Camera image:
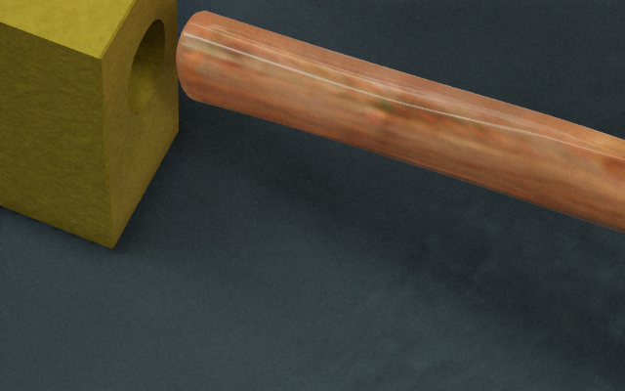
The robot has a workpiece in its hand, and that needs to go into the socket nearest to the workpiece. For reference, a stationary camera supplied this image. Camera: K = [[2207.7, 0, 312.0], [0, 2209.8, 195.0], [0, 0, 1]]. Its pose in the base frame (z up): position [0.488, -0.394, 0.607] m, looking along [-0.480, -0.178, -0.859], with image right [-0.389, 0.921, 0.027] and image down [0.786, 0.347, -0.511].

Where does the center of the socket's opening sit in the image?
(146, 67)
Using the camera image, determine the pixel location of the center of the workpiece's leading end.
(194, 54)
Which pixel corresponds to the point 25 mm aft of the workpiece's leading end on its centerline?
(272, 77)
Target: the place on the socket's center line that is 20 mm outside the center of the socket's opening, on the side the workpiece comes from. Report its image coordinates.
(211, 91)
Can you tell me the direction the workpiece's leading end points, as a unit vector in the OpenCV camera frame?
[-0.88, -0.28, 0.38]
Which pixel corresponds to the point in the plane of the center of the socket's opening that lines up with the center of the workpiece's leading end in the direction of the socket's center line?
(153, 39)
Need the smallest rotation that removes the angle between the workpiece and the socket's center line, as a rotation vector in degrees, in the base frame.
[-12, 0, 4]
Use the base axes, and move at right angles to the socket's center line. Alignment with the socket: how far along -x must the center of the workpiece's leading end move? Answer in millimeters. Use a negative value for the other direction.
-4.9
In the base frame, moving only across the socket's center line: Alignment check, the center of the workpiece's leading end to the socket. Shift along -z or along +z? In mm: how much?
-z, 7.7 mm
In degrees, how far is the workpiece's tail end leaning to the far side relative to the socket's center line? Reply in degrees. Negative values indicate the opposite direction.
-12
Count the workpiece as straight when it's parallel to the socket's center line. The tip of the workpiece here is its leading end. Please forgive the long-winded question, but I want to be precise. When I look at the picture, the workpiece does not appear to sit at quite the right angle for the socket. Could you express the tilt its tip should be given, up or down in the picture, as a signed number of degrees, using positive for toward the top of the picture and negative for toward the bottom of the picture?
+3°
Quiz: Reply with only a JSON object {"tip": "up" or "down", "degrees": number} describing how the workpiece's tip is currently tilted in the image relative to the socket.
{"tip": "down", "degrees": 3}
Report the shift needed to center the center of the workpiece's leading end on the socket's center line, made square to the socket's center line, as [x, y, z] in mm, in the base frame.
[4.9, 0.0, -7.7]
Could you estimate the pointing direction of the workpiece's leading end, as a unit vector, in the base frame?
[-0.06, -0.98, -0.21]
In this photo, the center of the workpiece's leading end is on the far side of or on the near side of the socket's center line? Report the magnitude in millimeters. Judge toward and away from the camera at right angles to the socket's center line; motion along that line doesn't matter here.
near side, 4.1 mm
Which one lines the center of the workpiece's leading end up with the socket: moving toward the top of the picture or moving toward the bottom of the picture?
down
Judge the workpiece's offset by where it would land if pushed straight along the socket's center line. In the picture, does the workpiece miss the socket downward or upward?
It misses upward in the picture.
